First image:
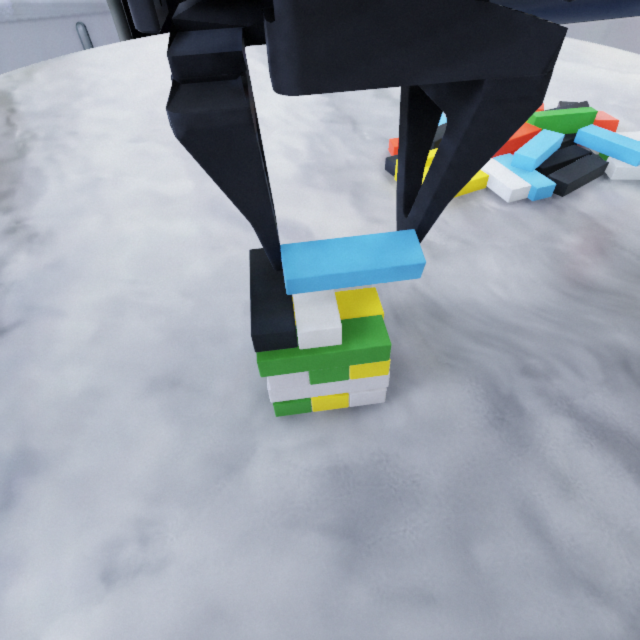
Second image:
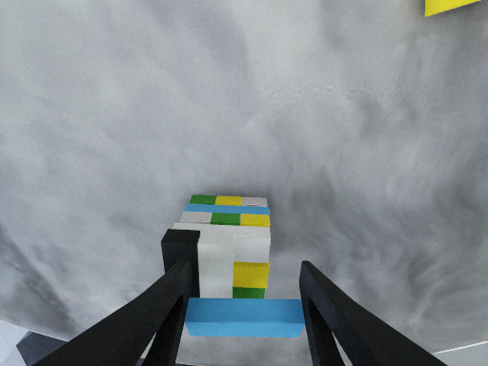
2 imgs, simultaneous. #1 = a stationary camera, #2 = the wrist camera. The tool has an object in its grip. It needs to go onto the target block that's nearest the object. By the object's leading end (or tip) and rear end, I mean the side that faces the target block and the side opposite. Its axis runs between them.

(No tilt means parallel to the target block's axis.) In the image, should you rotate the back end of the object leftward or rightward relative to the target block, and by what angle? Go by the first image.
Leftward, 4°

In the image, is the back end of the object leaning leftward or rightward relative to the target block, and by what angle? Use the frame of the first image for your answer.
Rightward, 4°

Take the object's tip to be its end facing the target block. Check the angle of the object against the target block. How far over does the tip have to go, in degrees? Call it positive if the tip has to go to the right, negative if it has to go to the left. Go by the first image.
+4°

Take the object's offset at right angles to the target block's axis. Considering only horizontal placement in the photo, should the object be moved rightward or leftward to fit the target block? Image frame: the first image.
It should be moved rightward.

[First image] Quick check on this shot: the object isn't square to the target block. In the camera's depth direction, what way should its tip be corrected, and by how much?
Toward the camera, 13°
